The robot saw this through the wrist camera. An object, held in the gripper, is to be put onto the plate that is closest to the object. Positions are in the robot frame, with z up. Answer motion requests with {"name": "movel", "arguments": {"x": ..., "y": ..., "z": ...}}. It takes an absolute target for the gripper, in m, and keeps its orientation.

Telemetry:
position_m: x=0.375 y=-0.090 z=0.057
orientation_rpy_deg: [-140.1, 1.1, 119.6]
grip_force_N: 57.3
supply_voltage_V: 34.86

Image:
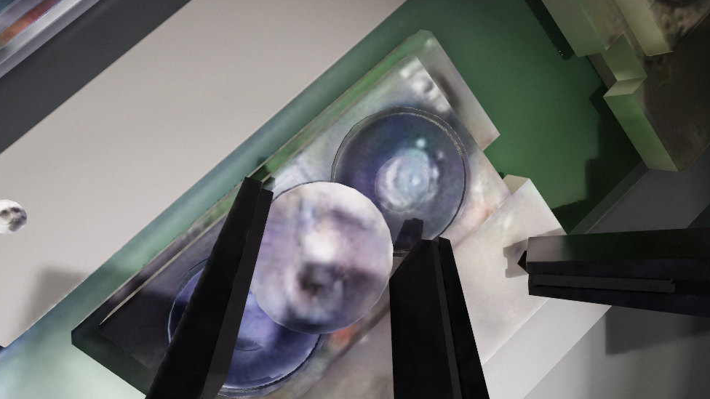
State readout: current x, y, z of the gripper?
x=0.375 y=-0.090 z=0.057
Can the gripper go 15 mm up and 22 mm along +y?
{"name": "movel", "arguments": {"x": 0.375, "y": -0.068, "z": 0.072}}
